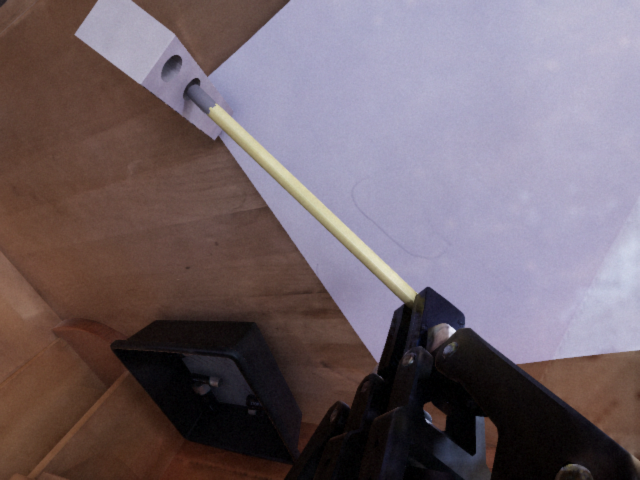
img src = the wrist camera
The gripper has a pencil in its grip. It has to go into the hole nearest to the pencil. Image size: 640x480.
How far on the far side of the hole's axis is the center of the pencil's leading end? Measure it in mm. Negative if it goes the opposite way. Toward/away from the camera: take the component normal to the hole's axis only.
0
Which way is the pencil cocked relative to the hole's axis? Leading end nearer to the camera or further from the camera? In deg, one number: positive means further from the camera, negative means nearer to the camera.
9
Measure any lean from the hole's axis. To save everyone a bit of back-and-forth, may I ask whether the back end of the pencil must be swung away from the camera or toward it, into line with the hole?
Away
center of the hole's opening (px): x=191, y=89
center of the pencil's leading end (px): x=192, y=90
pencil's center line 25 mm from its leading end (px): x=229, y=125
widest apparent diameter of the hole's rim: 26 px
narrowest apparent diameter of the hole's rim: 12 px
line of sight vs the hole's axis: 65°
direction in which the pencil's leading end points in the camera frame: [-0.72, -0.69, 0.08]
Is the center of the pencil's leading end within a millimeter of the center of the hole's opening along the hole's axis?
yes
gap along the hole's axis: 1 mm
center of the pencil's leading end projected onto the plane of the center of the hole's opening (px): x=191, y=89
